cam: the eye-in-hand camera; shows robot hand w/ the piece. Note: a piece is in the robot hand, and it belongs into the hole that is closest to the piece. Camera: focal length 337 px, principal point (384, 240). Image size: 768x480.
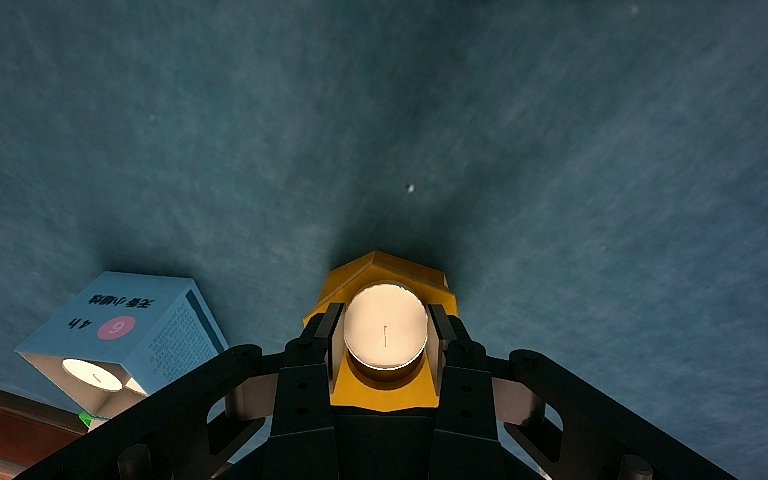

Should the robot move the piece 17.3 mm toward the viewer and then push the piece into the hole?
No. That move goes the wrong way. Shift the piece 17.3 mm away from the viewer. Then guide it straight in.
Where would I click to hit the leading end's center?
(385, 318)
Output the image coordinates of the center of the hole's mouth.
(385, 350)
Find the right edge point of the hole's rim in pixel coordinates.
(426, 350)
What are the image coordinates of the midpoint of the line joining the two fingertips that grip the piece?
(385, 328)
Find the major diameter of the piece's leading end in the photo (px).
78 px
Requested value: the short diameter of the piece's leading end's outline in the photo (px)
77 px
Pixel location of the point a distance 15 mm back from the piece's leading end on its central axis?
(385, 327)
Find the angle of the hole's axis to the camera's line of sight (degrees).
20.0°
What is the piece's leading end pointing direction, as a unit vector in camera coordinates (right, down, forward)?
[0.01, -0.02, 1.00]
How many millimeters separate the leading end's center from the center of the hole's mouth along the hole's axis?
4.6 mm
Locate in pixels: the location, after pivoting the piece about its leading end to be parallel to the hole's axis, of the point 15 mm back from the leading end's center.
(385, 327)
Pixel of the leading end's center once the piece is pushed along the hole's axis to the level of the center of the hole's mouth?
(385, 316)
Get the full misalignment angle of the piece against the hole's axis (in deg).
0.9°
